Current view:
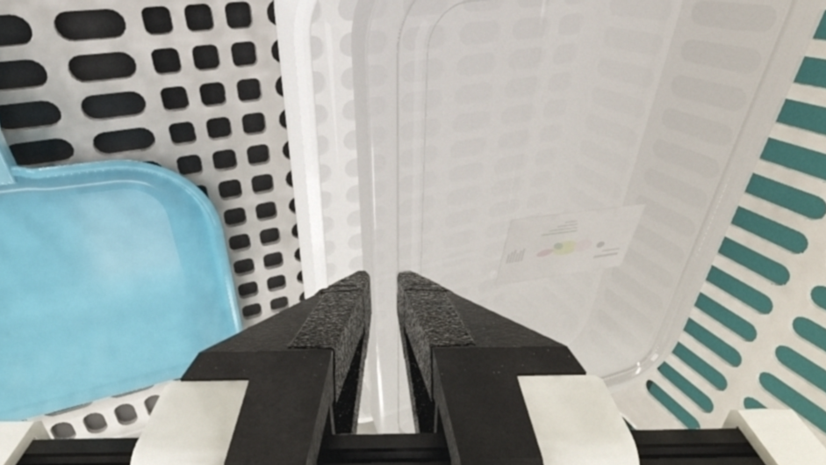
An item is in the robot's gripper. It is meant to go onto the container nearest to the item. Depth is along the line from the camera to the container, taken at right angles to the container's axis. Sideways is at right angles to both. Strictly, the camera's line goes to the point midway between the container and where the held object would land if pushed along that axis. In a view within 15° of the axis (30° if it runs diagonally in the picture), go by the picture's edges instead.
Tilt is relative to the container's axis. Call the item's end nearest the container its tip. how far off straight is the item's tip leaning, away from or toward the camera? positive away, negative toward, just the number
+3°

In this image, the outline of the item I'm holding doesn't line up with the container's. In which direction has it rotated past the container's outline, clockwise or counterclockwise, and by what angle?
Counterclockwise, 2°.

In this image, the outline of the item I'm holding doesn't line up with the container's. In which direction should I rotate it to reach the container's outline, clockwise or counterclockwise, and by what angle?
Clockwise, 2°.

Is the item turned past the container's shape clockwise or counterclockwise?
counterclockwise

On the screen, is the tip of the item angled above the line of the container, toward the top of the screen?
Yes

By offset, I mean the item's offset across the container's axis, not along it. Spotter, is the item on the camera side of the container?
No

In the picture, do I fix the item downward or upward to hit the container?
Fix it downward in the picture.

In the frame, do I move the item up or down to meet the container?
down

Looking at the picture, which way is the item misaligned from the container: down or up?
Up
